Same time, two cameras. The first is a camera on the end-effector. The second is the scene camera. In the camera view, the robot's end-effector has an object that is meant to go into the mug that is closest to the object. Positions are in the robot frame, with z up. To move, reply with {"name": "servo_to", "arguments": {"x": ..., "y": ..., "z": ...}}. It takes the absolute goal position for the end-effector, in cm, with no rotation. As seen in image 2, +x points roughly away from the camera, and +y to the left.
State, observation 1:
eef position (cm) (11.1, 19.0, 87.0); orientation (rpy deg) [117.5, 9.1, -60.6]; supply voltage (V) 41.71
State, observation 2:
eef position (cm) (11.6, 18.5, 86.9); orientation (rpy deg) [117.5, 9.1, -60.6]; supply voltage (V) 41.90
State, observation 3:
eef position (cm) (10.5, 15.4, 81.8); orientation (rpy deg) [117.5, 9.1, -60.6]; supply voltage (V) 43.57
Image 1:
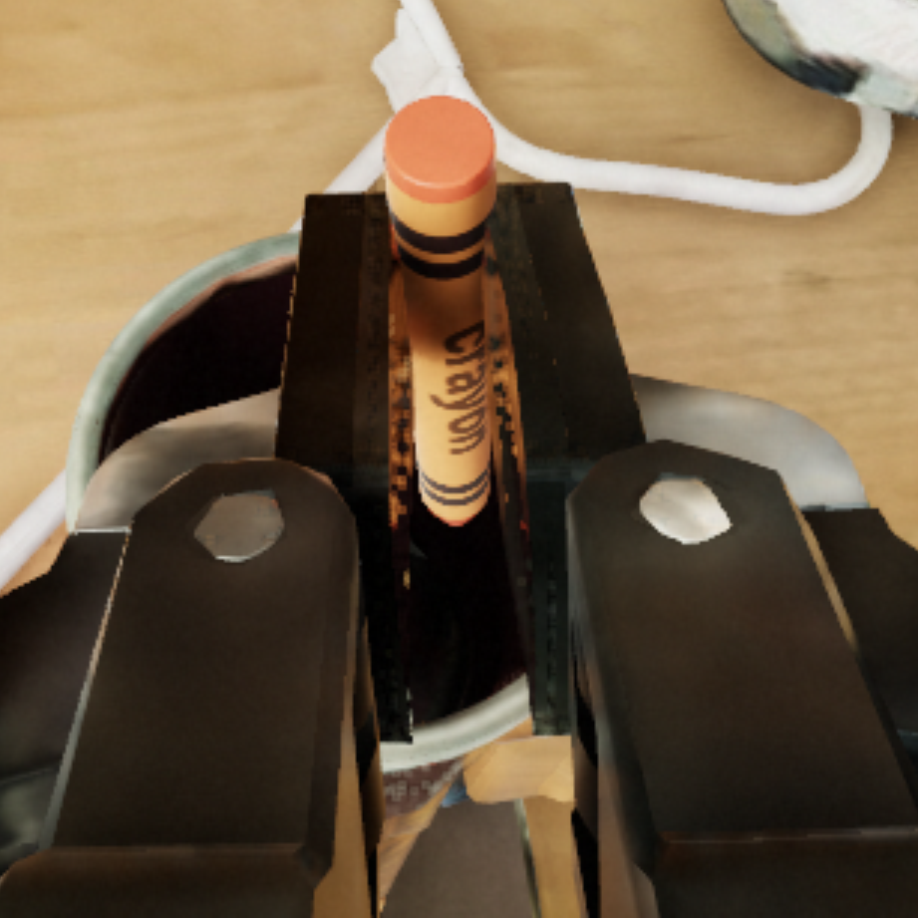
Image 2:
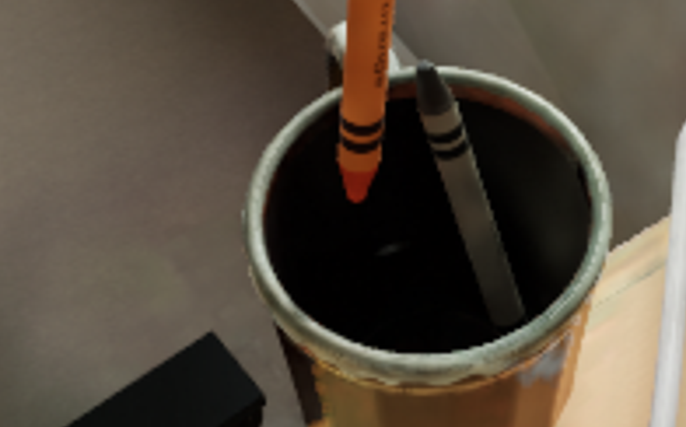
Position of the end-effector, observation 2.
(11.6, 18.5, 86.9)
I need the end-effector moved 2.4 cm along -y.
{"name": "servo_to", "arguments": {"x": 10.5, "y": 13.0, "z": 81.8}}
